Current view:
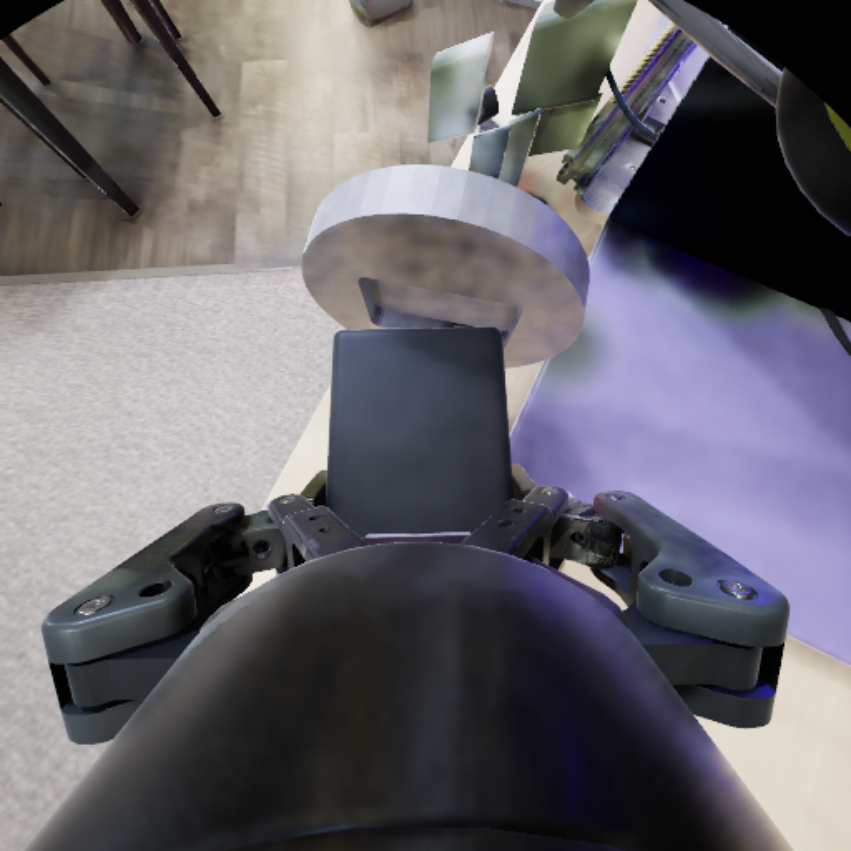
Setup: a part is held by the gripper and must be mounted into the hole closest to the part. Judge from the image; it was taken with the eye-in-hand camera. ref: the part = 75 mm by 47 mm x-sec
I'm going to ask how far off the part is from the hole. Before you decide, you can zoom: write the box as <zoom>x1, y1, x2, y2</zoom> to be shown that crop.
<zoom>240, 170, 690, 620</zoom>
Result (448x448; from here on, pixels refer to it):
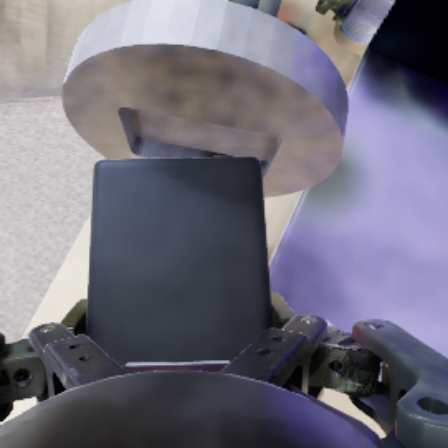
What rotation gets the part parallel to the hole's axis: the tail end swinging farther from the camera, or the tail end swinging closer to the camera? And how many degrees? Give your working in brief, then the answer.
If it were straight, the part would be seen about 68° from end-on
It's seen about 65° from end-on
Its tail end leans 68 - 65 = 3° closer to the camera, so its leading end points farther from the camera
=> Farther, 3°
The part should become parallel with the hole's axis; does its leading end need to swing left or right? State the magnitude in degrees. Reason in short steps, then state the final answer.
Leading end at (178, 176)
50 mm back along its center line: (179, 276)
If it were straight, that would be at (156, 274)
The difference has a component of 23.4 px right
At about 2.14 px/mm, that's 23.4 / 2.14 = 10.9 mm
Its tail end leans asin(10.9 / 50) = 13° that way, so its leading end points left
=> Right, 13°
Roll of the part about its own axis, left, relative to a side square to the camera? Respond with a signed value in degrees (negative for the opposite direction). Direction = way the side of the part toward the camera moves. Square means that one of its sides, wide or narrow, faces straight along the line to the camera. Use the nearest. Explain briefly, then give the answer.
Across its leading end, its midline runs from (105, 178) to (251, 175)
Square to the camera, that would run from (105, 177) to (251, 176)
So it's rolled about 1° left
=> 1
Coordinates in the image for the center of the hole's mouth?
(198, 147)
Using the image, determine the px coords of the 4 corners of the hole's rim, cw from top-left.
(116, 105), (284, 137), (263, 180), (131, 154)
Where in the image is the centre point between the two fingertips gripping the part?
(180, 308)
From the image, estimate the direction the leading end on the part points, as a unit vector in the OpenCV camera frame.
[-0.02, -0.97, 0.23]
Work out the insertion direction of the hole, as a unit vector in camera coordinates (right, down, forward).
[0.21, -0.96, 0.19]
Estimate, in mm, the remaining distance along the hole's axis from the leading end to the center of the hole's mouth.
18.8 mm
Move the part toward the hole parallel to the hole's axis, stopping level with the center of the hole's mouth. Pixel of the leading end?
(186, 142)
